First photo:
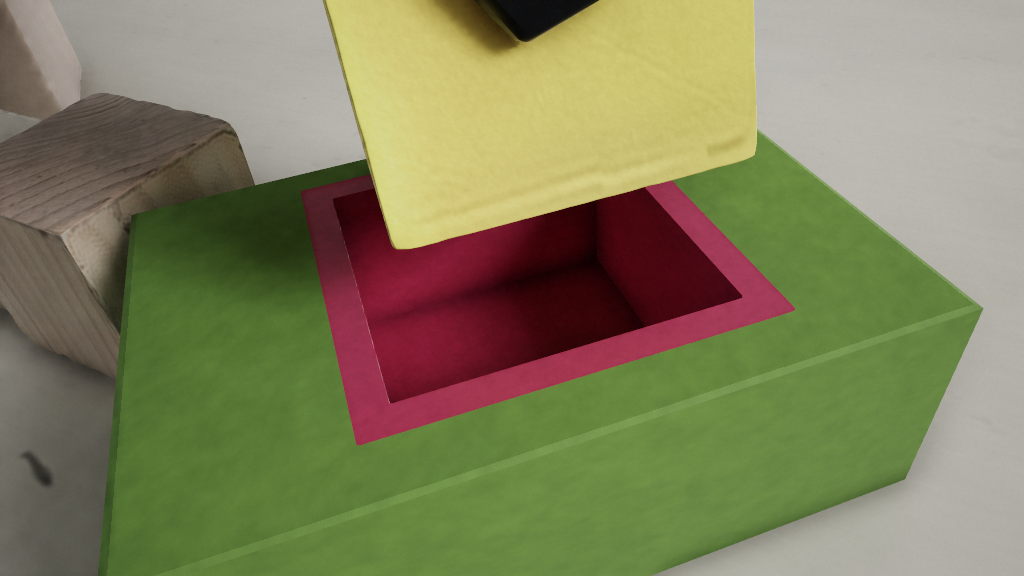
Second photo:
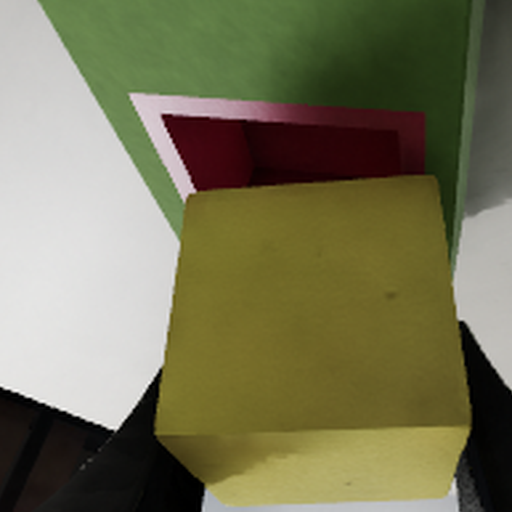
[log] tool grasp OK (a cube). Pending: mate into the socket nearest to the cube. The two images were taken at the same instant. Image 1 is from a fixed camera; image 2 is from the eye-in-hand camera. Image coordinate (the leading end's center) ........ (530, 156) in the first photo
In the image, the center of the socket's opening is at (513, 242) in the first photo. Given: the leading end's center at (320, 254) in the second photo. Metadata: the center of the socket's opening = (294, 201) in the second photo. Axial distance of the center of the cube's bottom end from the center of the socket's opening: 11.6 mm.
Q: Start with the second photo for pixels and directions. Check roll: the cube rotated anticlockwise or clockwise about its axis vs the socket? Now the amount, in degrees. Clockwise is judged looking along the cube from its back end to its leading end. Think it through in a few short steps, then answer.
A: Across its leading end, its midline runs from (214, 261) to (429, 247)
Matched to the socket, that would run from (215, 264) to (429, 244)
So it's rolled about 2° clockwise
Answer: 2° clockwise
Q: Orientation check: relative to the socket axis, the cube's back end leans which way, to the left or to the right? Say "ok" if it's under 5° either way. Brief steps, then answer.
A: Leading end at (320, 254)
50 mm back along its center line: (322, 430)
If it were straight, that would be at (271, 427)
The difference has a component of 48.8 px to the right
At about 4.23 px/mm, that's 48.8 / 4.23 = 11.5 mm
Its back end leans asin(11.5 / 50) = 13° that way, so its leading end points to the left
Answer: Right
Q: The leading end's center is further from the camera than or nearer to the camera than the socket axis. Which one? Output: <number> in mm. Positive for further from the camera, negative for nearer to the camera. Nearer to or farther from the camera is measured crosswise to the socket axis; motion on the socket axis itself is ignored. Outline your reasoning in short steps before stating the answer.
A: The second photo: leading end at (320, 254), socket at (294, 201)
The first photo: leading end at (530, 156), socket at (513, 242)
Let g be the gap along the axis, d the offset away from the second photo's camera, and s the offset to the right in the second photo
s ≈ 11.3 mm
In the second photo it looks 11.6 mm out along the axis: 0.82 g + 0.57 d - 0.02 s = 11.6
In the first photo it looks 4.7 mm across the axis (right is positive): 1.0 d + 0.05 s = 4.7
Solving: g = 11.5 mm, d = 4.1 mm
Answer: +4.1
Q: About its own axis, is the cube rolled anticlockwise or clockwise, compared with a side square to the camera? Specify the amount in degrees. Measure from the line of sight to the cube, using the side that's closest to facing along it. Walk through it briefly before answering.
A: Across its leading end, its midline runs from (214, 261) to (429, 247)
Square to the camera, that would run from (212, 256) to (428, 253)
So it's rolled about 5° anticlockwise
Answer: 5° anticlockwise
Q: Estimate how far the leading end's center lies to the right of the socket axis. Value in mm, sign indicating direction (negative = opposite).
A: +11.3
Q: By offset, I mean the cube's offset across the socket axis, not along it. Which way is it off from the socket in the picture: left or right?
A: Right
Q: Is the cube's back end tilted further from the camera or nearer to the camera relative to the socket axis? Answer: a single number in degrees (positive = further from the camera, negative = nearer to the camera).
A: -6
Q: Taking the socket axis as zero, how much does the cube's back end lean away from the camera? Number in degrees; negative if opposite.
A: -6
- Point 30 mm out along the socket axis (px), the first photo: (499, 95)
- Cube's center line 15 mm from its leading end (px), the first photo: (516, 76)
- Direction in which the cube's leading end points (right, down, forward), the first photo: [0.18, 0.87, 0.45]
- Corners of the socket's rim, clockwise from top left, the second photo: (157, 113), (398, 130), (404, 272), (223, 249)
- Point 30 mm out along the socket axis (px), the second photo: (264, 293)
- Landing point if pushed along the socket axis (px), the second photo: (329, 221)
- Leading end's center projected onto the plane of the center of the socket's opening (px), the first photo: (534, 206)
